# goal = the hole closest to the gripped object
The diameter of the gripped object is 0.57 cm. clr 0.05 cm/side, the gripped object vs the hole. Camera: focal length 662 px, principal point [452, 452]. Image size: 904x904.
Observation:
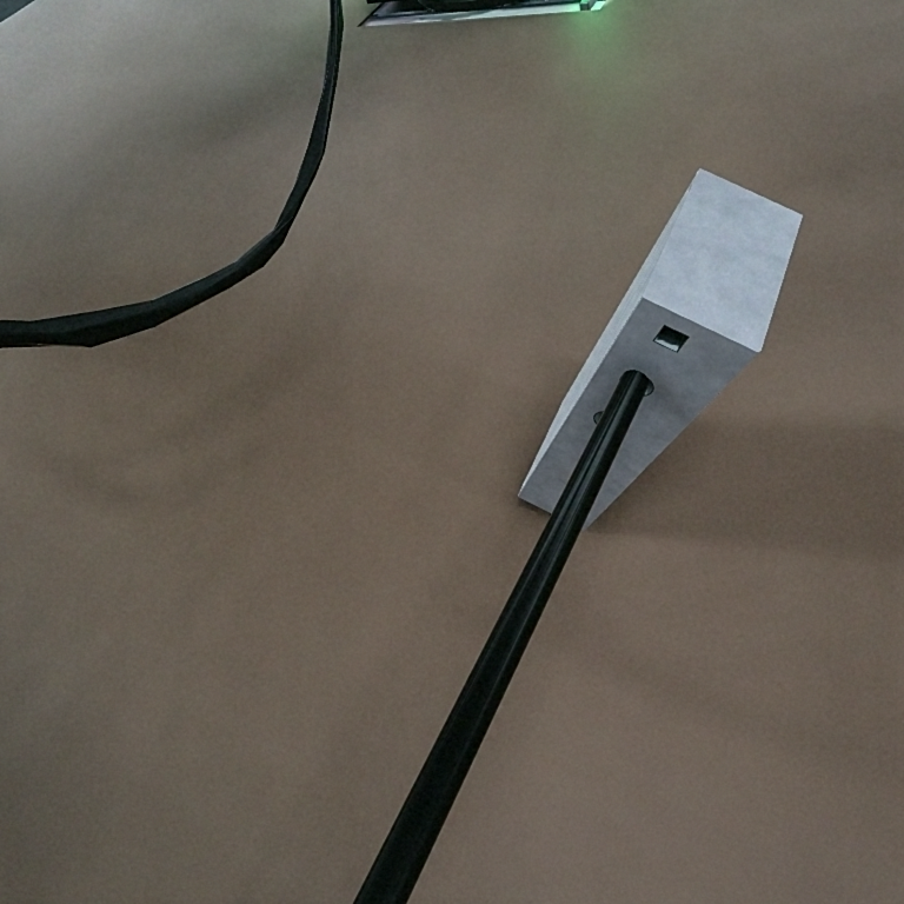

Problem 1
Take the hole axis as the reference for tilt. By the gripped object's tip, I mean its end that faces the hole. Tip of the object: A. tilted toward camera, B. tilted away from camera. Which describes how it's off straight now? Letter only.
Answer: B
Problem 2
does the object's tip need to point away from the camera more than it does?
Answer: no
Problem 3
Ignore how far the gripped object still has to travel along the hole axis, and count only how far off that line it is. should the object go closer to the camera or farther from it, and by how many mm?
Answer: farther from the camera, 3.5 mm
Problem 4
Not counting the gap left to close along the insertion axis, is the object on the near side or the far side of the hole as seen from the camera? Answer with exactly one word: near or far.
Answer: near
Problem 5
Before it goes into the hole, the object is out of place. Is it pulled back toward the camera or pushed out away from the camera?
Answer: Pulled back
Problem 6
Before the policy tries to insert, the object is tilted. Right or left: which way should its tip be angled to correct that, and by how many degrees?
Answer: Left, 2 degrees
